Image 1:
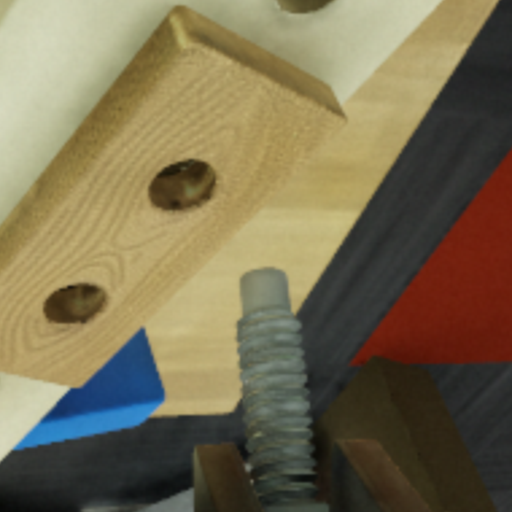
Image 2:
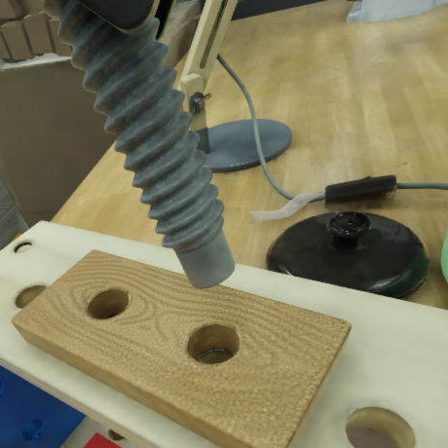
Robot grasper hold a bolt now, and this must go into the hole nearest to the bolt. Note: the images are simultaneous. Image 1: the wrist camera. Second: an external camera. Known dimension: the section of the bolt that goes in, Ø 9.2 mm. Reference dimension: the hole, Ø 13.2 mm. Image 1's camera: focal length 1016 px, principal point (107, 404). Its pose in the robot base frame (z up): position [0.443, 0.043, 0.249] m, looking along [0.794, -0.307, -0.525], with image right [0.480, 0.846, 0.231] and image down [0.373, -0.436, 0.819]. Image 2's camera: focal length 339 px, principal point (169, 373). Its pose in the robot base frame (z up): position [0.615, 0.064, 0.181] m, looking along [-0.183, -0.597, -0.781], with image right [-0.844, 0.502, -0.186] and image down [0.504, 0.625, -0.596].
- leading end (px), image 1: (262, 276)
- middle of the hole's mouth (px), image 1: (183, 187)
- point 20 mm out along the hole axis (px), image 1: (213, 267)
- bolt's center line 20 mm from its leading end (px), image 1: (273, 384)
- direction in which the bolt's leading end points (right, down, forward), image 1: [-0.05, -0.95, 0.30]
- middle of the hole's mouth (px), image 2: (213, 342)
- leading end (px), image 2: (213, 275)
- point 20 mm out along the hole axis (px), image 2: (204, 276)
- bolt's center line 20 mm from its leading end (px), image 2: (162, 156)
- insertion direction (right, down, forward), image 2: [0.19, 0.60, 0.78]
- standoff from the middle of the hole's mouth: 25.2 mm
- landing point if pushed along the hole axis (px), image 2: (222, 364)
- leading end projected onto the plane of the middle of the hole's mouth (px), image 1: (221, 175)
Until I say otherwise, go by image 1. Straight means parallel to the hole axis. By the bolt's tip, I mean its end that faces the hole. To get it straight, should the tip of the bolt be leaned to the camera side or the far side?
Lean it 11° to the far side.
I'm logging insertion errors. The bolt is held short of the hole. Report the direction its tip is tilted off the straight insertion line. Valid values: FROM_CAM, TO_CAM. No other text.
TO_CAM
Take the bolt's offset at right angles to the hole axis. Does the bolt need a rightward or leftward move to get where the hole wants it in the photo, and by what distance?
Leftward, 7.4 mm
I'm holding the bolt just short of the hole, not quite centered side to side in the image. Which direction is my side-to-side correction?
Leftward.
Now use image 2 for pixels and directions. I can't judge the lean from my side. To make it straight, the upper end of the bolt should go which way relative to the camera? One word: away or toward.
toward
